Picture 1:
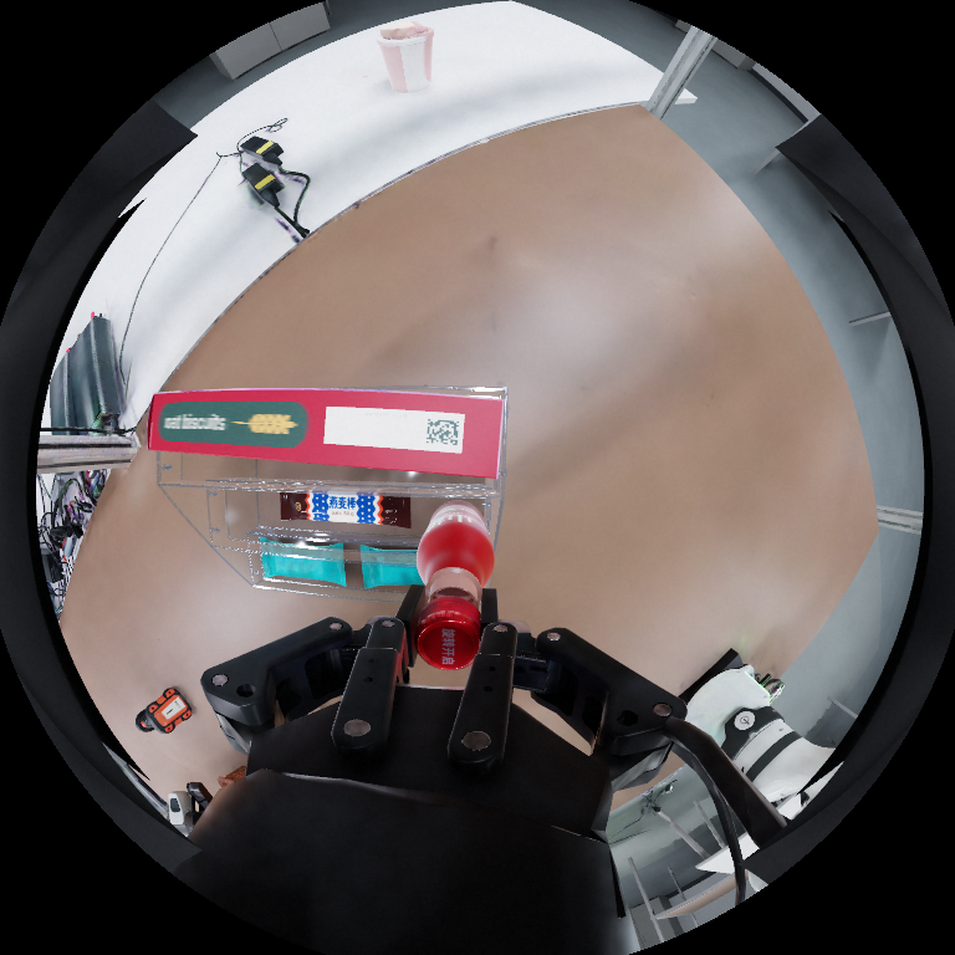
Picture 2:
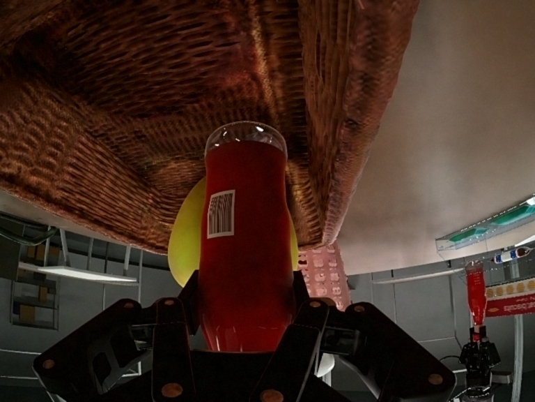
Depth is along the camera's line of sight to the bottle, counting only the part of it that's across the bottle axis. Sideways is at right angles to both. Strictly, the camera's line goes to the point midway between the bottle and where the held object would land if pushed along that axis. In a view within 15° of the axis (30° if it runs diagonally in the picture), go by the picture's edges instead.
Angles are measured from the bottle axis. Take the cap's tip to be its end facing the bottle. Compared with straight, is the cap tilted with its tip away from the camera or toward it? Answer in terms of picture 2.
It's tilted with its tip away from the camera.
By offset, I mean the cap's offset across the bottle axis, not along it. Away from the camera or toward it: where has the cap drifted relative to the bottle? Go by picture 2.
Toward it
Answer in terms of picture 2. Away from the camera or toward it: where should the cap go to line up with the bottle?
Away from it
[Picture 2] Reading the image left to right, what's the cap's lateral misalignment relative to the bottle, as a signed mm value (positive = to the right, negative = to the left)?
-2.5 mm
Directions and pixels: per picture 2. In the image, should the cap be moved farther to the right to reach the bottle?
Yes
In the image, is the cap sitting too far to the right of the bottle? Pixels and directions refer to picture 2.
No
